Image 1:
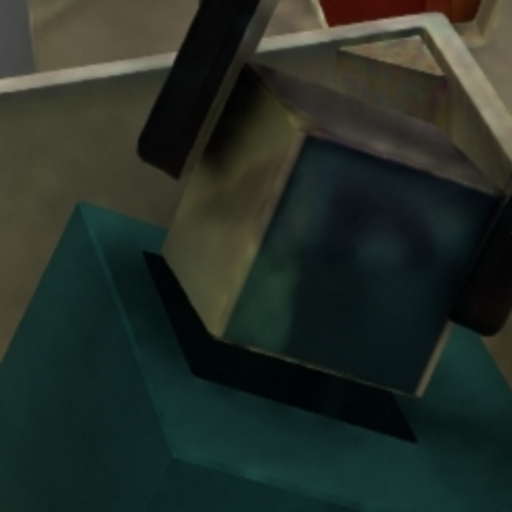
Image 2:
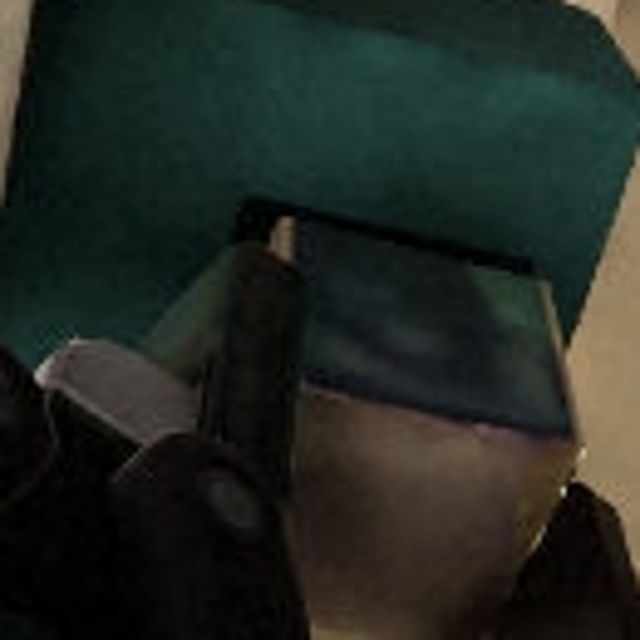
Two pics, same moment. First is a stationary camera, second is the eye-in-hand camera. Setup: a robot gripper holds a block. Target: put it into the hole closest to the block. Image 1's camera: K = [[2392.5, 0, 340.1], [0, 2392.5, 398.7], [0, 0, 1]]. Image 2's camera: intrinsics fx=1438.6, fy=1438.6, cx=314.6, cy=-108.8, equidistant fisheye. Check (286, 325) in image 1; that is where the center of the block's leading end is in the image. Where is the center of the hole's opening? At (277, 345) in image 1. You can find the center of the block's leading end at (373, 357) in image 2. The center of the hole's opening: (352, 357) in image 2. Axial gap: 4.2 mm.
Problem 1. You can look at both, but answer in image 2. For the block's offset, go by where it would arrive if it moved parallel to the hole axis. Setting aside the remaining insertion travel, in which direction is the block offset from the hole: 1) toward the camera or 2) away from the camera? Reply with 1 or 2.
1
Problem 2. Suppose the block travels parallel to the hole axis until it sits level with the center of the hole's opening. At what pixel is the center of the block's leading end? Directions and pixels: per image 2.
(372, 339)
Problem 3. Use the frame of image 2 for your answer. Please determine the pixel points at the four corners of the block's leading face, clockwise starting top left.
(279, 211), (550, 279), (456, 483), (206, 425)
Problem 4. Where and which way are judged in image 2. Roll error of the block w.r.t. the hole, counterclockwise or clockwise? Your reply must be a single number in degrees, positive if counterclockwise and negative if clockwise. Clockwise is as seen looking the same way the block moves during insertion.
-2
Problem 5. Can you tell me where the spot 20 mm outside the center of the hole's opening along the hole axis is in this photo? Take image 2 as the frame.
(355, 454)
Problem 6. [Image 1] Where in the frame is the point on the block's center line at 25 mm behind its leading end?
(364, 144)
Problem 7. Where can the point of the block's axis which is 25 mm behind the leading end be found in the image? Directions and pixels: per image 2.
(379, 514)
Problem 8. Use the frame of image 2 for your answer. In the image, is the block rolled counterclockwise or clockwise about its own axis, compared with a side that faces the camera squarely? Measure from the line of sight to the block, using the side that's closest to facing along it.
clockwise
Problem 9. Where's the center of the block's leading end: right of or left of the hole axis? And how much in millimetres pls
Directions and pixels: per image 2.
right, 2.3 mm
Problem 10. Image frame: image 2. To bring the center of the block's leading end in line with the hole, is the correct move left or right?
left
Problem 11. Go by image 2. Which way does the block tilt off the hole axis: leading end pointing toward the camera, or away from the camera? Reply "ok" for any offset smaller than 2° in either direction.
toward
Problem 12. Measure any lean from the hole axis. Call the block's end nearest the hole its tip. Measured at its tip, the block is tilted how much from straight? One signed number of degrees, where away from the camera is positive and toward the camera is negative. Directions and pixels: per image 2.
-7°
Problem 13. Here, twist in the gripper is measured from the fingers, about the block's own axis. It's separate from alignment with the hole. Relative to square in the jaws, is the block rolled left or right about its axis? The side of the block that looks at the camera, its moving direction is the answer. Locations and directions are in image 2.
left
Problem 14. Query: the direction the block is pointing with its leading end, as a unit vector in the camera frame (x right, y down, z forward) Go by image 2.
[0.01, -0.30, 0.95]
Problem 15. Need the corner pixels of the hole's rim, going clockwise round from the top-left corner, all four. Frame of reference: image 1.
(140, 249), (352, 318), (419, 445), (192, 376)
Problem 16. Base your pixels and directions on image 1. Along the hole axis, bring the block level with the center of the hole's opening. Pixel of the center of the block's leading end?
(272, 352)
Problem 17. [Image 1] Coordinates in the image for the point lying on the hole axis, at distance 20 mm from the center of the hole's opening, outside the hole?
(347, 213)
